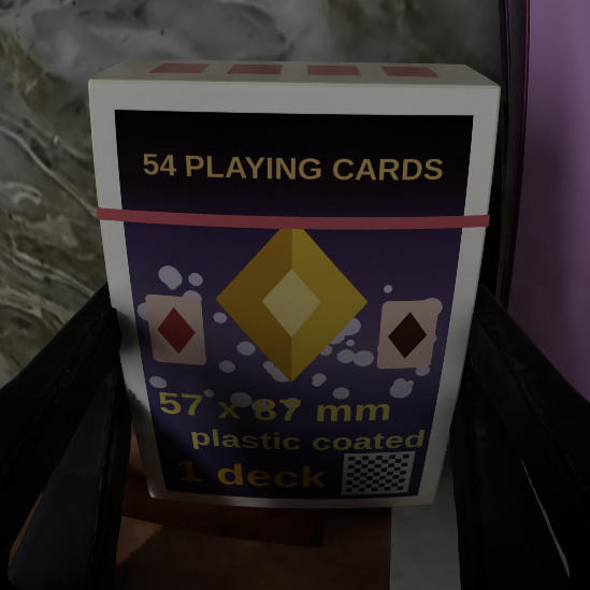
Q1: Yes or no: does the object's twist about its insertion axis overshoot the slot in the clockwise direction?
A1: No

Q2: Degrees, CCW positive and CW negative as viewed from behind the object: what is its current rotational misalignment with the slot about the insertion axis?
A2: 6°

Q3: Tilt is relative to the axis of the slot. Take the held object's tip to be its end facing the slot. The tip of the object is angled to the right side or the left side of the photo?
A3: It is angled to the left side.

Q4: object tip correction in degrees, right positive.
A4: 2

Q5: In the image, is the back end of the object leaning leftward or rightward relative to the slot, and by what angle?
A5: Rightward, 2°

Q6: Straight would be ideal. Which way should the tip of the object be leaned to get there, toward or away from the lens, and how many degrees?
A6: Away from the lens, 5°

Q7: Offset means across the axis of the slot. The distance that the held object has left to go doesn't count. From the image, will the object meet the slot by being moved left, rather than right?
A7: Yes

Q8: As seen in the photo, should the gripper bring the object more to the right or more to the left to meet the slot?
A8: It should bring it more to the left.

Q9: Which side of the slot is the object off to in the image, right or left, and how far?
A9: Right, 24.4 mm
